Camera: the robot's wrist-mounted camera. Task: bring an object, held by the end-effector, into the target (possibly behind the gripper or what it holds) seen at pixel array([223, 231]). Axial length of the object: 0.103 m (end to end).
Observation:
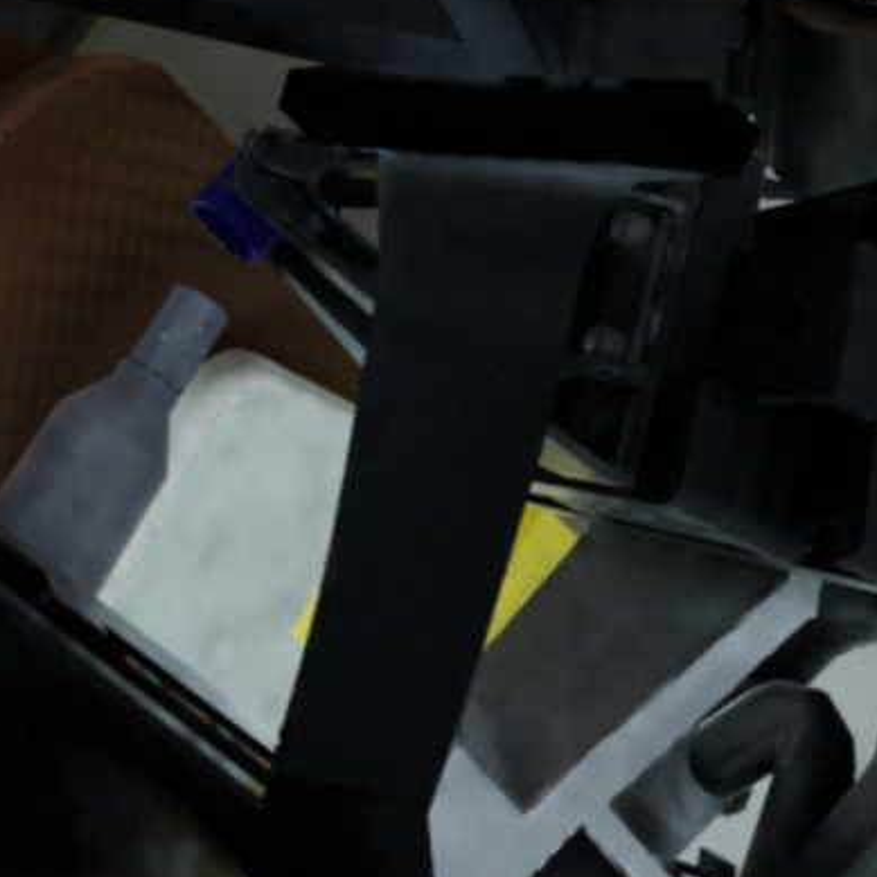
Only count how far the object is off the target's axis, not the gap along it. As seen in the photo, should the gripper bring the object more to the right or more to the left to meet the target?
It should bring it more to the left.
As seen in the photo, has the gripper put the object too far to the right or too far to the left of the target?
It has put it too far to the right.
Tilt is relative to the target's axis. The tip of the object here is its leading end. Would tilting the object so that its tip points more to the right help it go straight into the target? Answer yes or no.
yes
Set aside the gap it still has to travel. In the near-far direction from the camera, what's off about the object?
It's too far from the camera.
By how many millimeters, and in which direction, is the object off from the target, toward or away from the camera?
14.1 mm away from the camera
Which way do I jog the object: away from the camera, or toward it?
toward
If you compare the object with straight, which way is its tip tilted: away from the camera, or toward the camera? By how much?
Away from the camera, 4 degrees
